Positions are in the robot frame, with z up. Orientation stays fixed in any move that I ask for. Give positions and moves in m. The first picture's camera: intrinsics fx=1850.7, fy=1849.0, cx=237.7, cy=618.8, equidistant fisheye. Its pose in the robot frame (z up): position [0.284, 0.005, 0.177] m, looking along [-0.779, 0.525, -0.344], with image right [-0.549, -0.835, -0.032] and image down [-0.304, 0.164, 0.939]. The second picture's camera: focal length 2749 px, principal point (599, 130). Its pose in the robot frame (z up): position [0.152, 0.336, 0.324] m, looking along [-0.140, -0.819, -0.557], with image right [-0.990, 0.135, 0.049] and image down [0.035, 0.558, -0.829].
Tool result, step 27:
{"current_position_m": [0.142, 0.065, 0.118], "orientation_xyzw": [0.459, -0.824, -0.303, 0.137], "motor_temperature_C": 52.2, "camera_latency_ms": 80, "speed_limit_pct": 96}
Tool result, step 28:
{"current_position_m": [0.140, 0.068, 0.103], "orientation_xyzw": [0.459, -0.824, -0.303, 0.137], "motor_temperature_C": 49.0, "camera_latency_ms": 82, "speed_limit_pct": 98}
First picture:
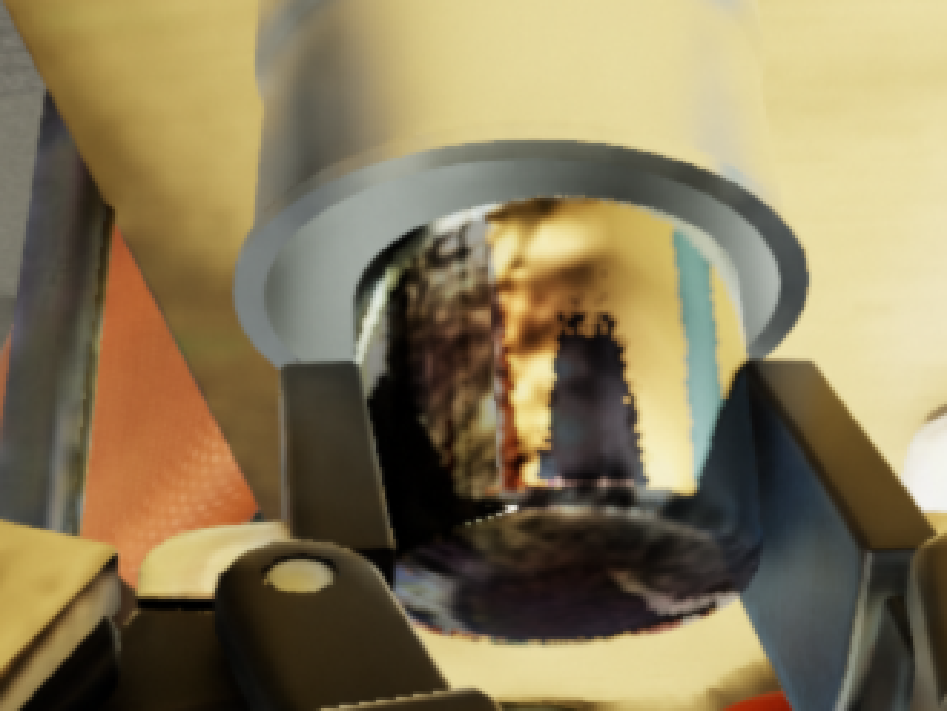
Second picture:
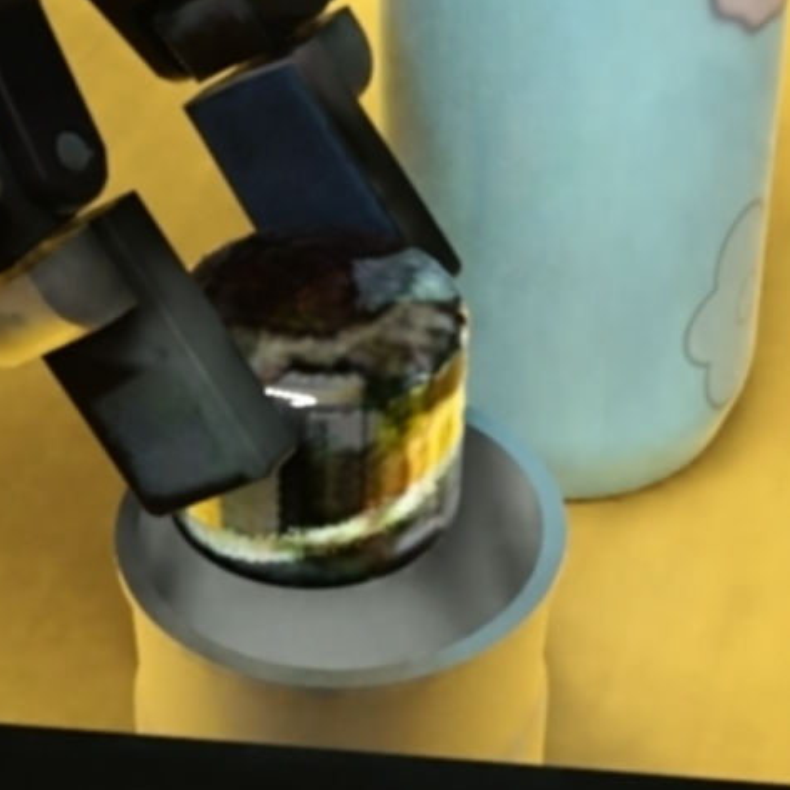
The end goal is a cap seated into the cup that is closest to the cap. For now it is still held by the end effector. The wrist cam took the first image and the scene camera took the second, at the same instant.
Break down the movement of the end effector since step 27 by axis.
[-0.002, 0.003, -0.015]
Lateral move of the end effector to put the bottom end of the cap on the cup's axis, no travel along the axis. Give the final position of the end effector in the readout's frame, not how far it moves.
[0.137, 0.072, 0.103]
